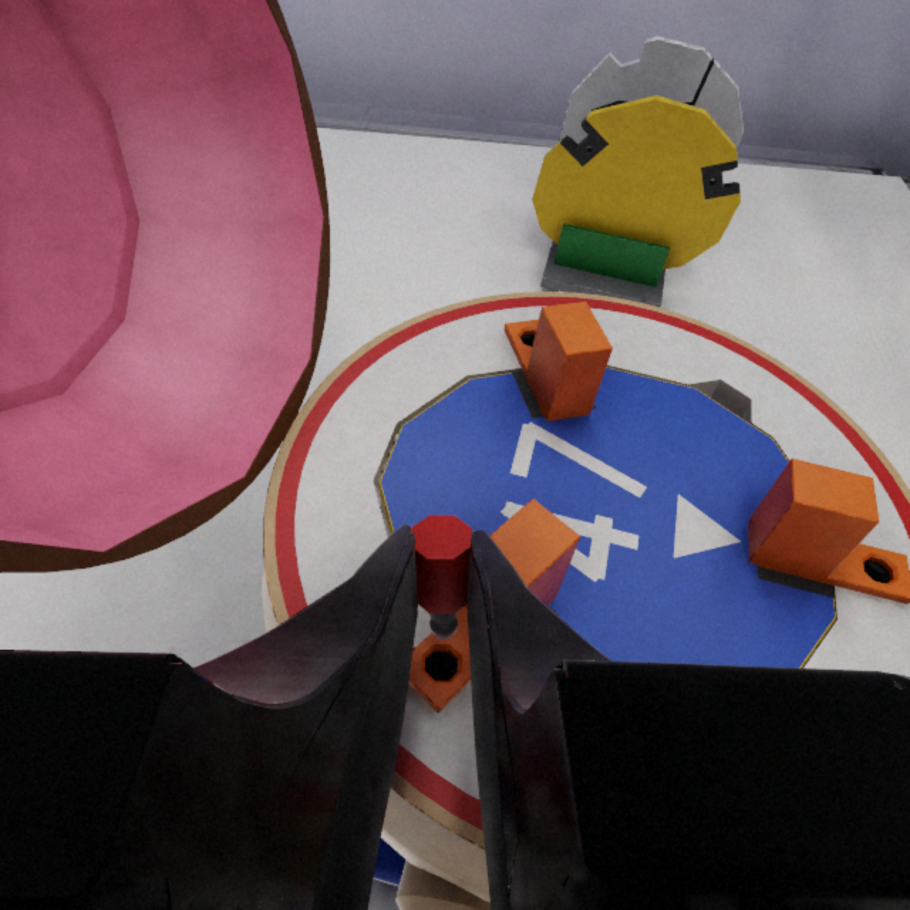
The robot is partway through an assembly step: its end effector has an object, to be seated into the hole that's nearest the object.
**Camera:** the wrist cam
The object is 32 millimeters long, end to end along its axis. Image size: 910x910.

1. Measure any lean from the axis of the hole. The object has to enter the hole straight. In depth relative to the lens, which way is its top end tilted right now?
Away from the lens
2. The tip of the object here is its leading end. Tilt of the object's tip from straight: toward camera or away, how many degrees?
Toward, 11°
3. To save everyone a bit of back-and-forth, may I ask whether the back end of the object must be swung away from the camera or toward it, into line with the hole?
Toward
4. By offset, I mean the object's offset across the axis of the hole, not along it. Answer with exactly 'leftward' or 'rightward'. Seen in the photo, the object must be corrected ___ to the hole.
rightward
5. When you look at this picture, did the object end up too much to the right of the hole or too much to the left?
left
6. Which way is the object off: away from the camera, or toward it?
away
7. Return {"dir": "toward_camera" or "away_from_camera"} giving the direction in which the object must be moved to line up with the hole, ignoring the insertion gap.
{"dir": "toward_camera"}
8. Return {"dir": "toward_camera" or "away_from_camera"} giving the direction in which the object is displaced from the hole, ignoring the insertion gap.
{"dir": "away_from_camera"}
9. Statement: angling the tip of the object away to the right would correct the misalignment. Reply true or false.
false
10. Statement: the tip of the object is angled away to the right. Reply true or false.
true
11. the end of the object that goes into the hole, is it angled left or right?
right
